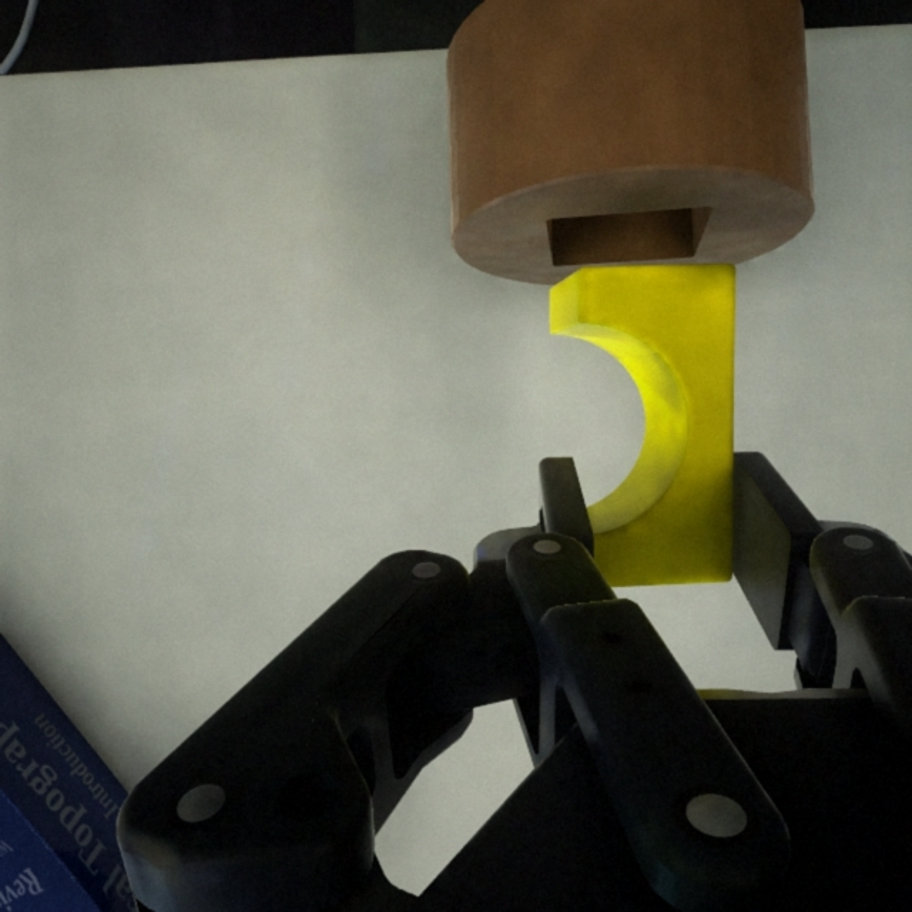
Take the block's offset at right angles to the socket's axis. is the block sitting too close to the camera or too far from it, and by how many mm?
too close to the camera, 13 mm

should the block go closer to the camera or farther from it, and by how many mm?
farther from the camera, 13 mm

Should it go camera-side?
No.

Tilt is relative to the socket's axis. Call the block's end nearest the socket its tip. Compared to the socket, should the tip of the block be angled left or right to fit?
Left.

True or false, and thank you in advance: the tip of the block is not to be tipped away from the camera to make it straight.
False

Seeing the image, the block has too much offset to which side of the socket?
The right

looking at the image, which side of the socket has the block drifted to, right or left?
right

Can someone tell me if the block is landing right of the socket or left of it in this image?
It's landing right of it.
